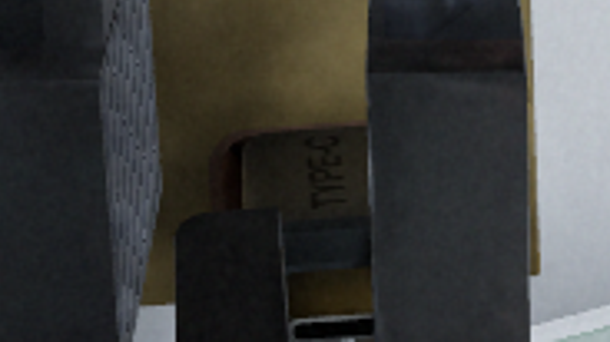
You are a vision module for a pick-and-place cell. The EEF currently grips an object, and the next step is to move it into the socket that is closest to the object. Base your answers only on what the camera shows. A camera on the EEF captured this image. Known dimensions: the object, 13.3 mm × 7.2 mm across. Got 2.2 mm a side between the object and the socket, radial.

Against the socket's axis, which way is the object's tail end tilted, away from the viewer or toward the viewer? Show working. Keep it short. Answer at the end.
If it were straight, the object would be seen about 31° from end-on
It's seen about 26° from end-on
Its tail end leans 31 - 26 = 5° toward the viewer, so its leading end points away from the viewer
Answer: toward
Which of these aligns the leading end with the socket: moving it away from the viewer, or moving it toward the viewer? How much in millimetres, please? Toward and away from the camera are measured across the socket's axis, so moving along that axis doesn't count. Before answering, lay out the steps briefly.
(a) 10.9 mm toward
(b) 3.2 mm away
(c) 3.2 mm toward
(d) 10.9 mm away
Leading end at (322, 168), socket at (327, 191)
Gap along the axis ≈ 1.6 mm
Pushed straight in, it lands at (321, 158)
Its miss has a component of 33.8 px toward the viewer
Scale that way ≈ 10.55 px/mm
Offset = 33.8 / 10.55 = 3.2 mm
Answer: b
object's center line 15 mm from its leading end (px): (332, 255)
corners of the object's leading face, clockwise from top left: (239, 133), (400, 121), (404, 202), (245, 214)
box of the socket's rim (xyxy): [217, 122, 434, 260]
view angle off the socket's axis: 31 deg
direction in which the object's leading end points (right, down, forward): [-0.03, -0.21, 0.98]
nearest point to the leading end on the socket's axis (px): (328, 201)
